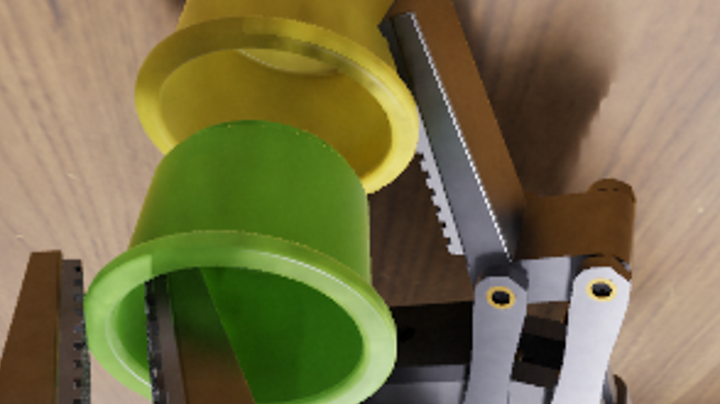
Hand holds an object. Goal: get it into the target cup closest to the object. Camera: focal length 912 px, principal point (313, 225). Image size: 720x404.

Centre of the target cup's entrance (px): (273, 129)
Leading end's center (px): (261, 192)
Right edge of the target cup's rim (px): (389, 151)
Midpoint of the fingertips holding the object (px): (116, 318)
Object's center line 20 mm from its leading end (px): (248, 277)
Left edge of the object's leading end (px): (163, 176)
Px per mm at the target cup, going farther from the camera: 3.0
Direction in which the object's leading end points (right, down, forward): [0.07, -0.75, 0.66]
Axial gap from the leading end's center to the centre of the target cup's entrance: 14.2 mm
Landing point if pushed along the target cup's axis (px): (272, 130)

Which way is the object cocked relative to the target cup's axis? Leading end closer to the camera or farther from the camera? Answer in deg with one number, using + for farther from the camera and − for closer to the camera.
11.4

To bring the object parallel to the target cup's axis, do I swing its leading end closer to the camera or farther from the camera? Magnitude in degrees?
11.4° closer

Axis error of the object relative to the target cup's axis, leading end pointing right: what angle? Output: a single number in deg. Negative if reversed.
-1.2
